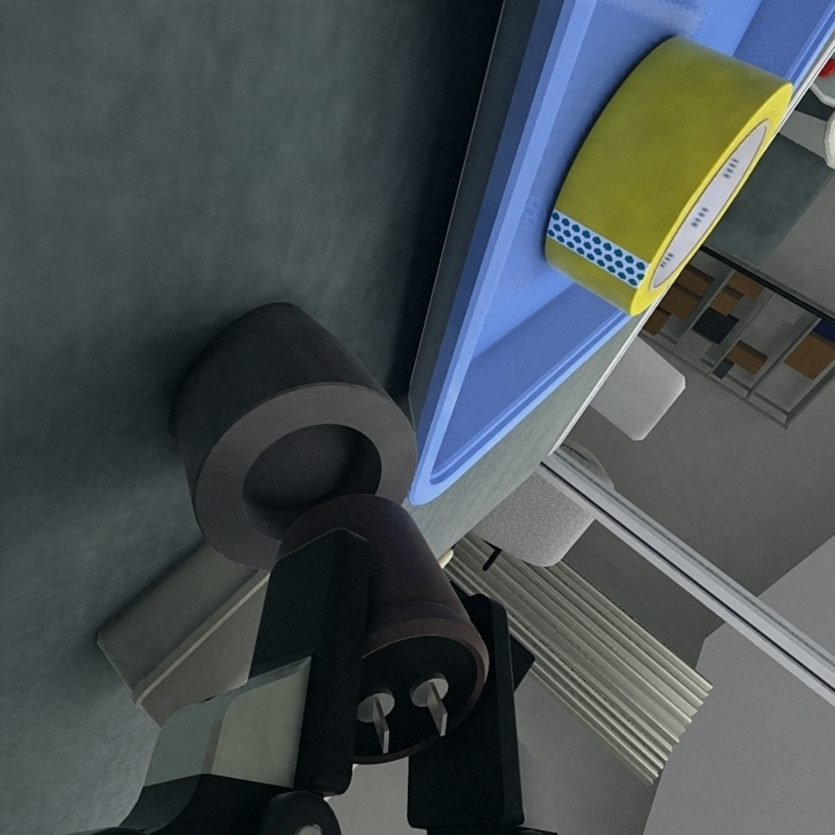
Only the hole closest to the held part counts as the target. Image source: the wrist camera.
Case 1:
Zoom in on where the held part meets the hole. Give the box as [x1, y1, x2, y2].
[100, 315, 620, 835]
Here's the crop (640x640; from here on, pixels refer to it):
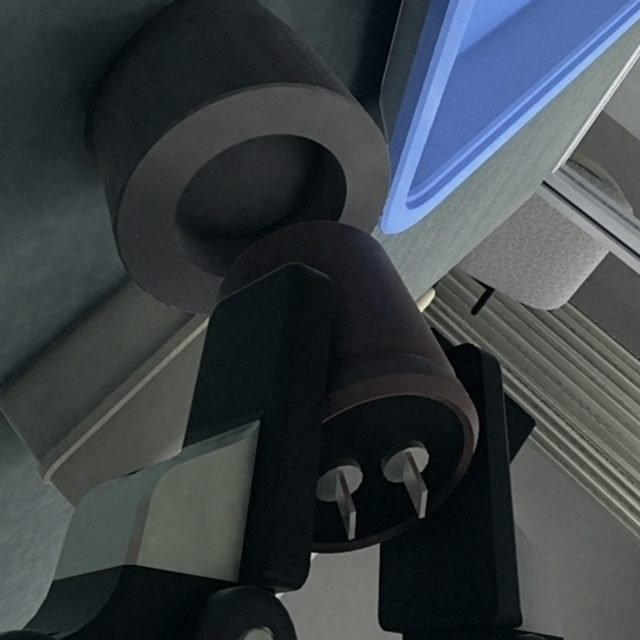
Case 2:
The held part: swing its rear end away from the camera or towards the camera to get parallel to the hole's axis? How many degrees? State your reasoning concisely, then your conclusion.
If it were straight, the held part would be seen about 48° from end-on
It's seen about 41° from end-on
Its rear end leans 48 - 41 = 7° towards the camera, so its leading end points away from the camera
Answer: 7° away
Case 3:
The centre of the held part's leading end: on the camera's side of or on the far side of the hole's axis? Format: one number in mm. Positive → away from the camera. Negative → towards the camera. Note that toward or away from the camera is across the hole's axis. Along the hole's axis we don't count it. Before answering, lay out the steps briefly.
Leading end at (306, 294), hole at (264, 210)
Gap along the axis ≈ 17.6 mm
Pushed straight in, it lands at (276, 235)
Its miss has a component of 27.5 px away from the camera
Scale that way ≈ 3.74 px/mm
Offset = 27.5 / 3.74 = 7.4 mm
Answer: 7.4
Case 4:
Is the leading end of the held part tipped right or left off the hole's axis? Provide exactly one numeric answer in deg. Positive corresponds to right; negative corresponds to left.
4
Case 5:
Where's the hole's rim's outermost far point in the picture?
(292, 265)
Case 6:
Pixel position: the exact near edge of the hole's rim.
(232, 145)
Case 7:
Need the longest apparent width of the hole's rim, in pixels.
181
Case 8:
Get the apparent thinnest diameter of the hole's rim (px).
133
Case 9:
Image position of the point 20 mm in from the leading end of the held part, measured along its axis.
(335, 373)
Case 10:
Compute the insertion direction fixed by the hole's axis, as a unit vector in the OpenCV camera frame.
[-0.43, -0.50, 0.75]
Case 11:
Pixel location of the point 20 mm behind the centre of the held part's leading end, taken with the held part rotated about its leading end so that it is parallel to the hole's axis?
(348, 378)
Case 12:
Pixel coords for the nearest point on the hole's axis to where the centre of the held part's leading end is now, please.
(294, 268)
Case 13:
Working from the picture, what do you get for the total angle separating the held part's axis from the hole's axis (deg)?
8
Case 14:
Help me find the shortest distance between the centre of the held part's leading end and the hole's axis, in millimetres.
7.4
